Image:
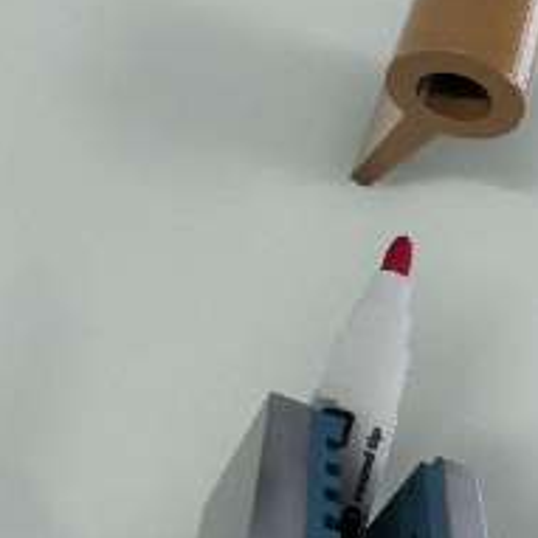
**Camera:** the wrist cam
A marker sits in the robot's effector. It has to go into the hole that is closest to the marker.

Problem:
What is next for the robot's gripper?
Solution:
Shift the marker 0.08 cm right and 0.16 cm away from the camera. Then slide it straight in.
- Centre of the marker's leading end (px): (405, 236)
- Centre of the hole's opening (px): (454, 97)
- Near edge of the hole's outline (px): (461, 75)
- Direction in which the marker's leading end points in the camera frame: [0.28, -0.93, 0.23]

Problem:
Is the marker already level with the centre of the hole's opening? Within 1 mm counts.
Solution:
No
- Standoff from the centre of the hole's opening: 2.80 cm
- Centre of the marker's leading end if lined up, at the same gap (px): (408, 242)
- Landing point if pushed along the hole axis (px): (451, 90)
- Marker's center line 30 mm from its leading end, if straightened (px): (345, 426)
